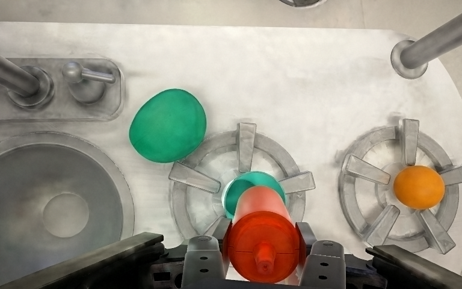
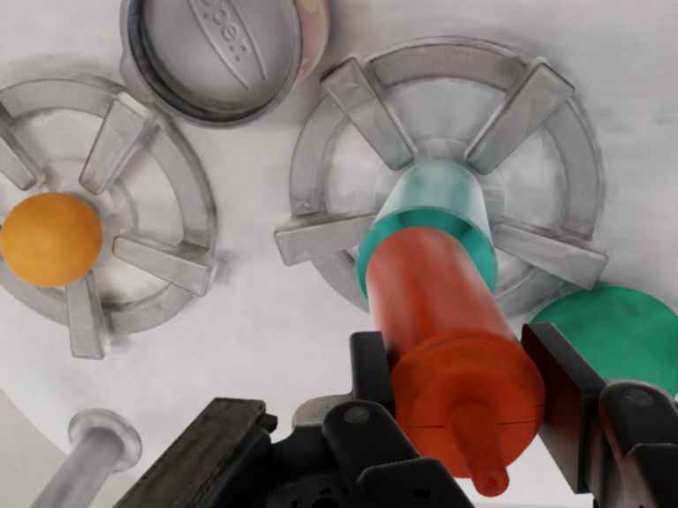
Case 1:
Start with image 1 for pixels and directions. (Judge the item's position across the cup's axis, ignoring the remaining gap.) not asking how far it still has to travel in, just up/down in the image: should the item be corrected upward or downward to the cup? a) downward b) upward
b
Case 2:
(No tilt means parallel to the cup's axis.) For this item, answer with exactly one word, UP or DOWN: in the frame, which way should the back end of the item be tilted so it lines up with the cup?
UP
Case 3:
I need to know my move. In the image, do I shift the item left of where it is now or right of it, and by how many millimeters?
Left of it, 1 mm
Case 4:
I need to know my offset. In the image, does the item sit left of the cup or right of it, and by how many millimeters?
Right of it, 1 mm
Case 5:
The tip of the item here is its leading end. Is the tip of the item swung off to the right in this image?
Yes.
